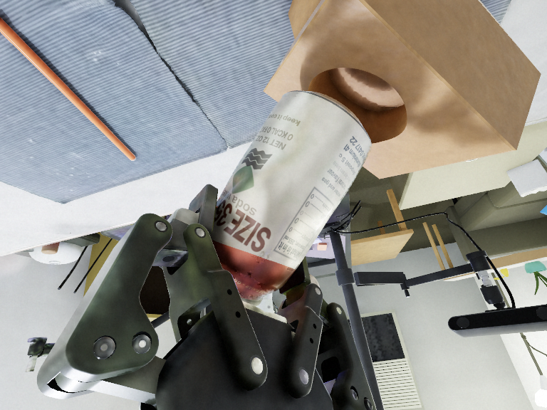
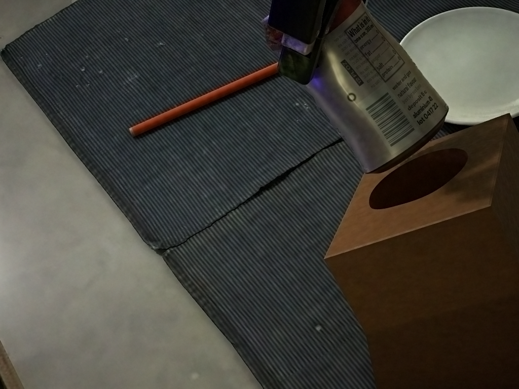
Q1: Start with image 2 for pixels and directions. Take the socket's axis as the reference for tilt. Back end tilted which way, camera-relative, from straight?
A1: Away from the camera.

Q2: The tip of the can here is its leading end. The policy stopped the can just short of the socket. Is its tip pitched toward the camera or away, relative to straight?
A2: Its tip is pitched toward the camera.

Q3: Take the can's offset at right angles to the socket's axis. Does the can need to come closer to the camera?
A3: Yes.

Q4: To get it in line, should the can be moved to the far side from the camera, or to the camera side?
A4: To the camera side, 11 mm.

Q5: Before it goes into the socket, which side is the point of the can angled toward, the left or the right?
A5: It's angled toward the right.

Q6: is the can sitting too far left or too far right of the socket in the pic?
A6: too far right
